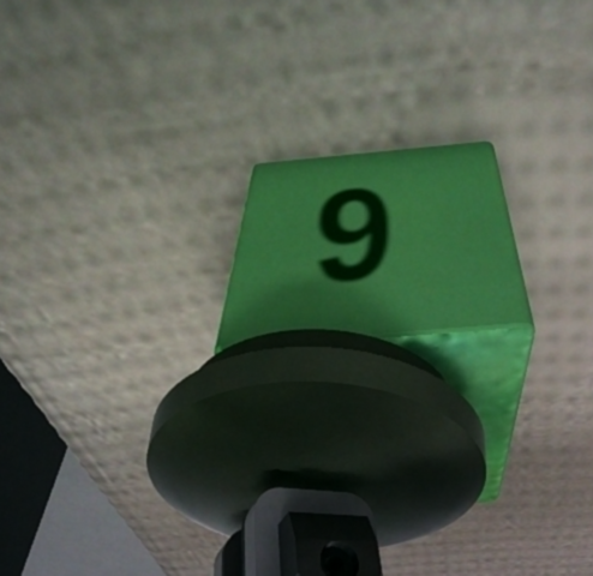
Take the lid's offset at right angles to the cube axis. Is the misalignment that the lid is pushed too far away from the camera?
No
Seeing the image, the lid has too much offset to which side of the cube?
The left
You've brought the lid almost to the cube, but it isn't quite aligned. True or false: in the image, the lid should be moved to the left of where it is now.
False
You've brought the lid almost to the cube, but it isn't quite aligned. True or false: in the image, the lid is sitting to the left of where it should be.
True
